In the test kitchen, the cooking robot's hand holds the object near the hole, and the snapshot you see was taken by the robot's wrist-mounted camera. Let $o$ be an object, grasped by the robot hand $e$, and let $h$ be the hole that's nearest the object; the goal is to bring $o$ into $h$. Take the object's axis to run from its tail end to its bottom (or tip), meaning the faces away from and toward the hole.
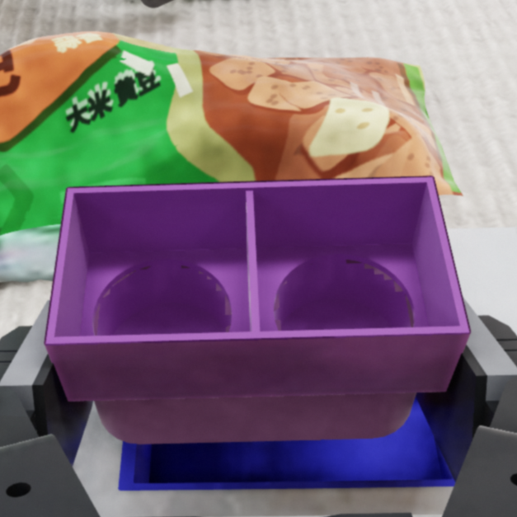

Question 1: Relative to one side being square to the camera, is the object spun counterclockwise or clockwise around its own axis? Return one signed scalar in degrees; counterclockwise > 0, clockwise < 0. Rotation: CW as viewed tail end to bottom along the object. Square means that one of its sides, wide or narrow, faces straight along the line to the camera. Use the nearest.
+2.0

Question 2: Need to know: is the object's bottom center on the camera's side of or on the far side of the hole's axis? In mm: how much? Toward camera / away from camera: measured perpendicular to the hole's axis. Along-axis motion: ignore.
0.0 mm

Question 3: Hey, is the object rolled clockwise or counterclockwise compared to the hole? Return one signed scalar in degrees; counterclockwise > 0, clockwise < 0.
+0.9

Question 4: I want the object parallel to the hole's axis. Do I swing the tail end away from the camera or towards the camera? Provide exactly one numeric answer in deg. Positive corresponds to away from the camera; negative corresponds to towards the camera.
+5.5

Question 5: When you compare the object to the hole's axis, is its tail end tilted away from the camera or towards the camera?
towards

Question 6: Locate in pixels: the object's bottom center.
[252, 373]

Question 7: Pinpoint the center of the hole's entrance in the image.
[295, 406]

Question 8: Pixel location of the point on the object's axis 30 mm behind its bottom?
[252, 286]

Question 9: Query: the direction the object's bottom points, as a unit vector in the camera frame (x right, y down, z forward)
[0.04, 0.63, 0.77]

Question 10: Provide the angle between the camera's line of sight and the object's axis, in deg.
28.4°

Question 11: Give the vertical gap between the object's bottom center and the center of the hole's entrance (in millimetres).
11.5 mm

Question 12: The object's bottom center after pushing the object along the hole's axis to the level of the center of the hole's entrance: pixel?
[253, 405]
